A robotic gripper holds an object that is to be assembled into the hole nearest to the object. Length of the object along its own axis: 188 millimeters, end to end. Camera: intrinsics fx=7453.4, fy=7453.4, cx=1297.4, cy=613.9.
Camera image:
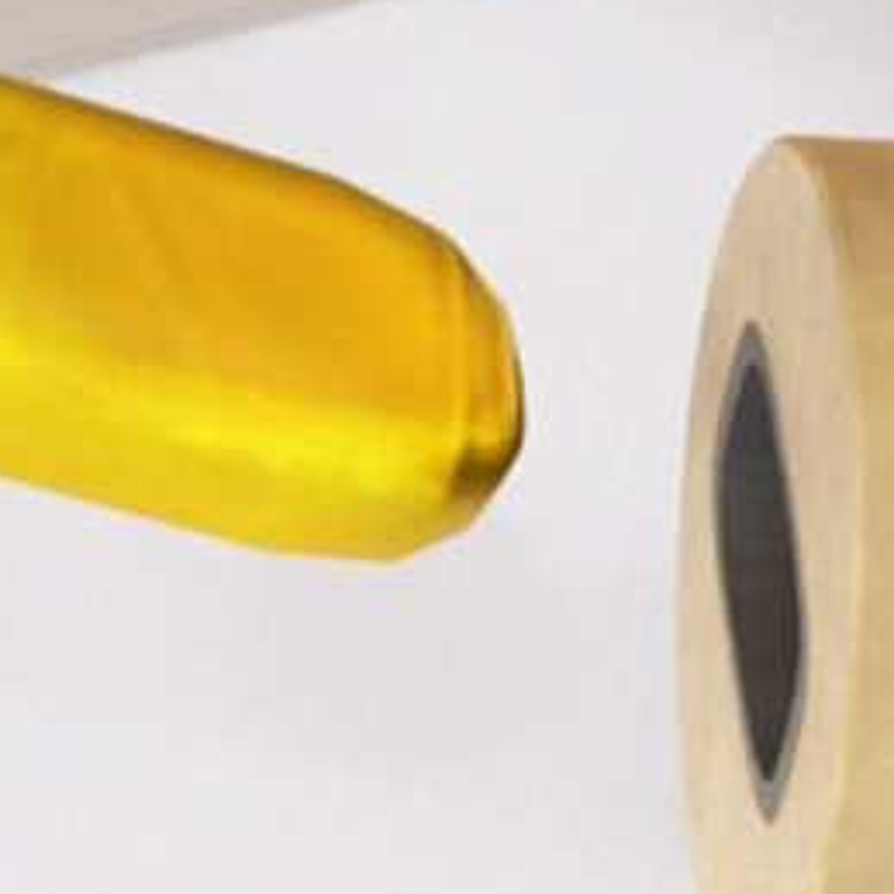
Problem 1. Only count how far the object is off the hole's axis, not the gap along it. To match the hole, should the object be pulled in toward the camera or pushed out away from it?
Pushed out
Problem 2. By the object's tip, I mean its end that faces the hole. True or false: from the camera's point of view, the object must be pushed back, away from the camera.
True
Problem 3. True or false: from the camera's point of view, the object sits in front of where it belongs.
True
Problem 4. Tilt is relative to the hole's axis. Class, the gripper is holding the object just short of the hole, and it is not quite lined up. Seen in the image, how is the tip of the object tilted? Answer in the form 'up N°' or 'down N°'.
down 13°
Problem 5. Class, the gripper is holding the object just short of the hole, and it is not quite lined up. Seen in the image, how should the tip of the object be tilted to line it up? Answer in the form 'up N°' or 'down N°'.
up 13°
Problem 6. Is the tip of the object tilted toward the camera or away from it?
away
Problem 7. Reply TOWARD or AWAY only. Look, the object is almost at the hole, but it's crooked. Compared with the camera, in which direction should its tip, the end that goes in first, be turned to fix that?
TOWARD
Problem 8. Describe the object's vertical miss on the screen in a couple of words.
Too far up
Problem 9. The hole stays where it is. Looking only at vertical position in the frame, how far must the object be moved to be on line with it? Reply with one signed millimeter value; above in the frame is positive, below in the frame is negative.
-9.2 mm
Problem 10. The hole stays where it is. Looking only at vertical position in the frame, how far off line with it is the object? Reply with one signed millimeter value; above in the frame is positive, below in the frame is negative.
+9.2 mm
